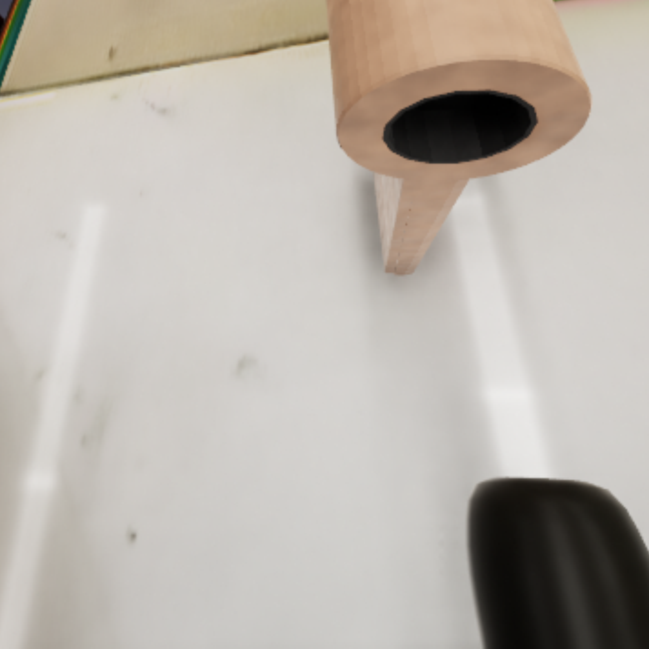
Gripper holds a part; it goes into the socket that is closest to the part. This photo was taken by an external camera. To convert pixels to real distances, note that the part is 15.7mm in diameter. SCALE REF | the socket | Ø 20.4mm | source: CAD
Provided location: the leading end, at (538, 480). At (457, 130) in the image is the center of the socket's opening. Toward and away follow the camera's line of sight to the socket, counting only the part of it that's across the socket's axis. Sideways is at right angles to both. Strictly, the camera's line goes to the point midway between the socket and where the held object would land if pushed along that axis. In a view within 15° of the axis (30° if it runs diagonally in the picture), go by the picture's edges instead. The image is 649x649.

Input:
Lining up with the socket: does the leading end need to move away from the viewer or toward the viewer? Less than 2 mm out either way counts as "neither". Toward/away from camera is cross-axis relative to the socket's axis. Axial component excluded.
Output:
Away
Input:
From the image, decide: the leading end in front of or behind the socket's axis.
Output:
In front
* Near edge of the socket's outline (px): (449, 95)
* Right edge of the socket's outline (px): (531, 119)
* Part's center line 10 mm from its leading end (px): (571, 622)
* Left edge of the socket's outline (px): (388, 141)
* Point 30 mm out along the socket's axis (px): (505, 344)
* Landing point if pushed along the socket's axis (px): (453, 108)
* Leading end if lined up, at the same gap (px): (536, 481)
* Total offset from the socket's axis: 7 mm
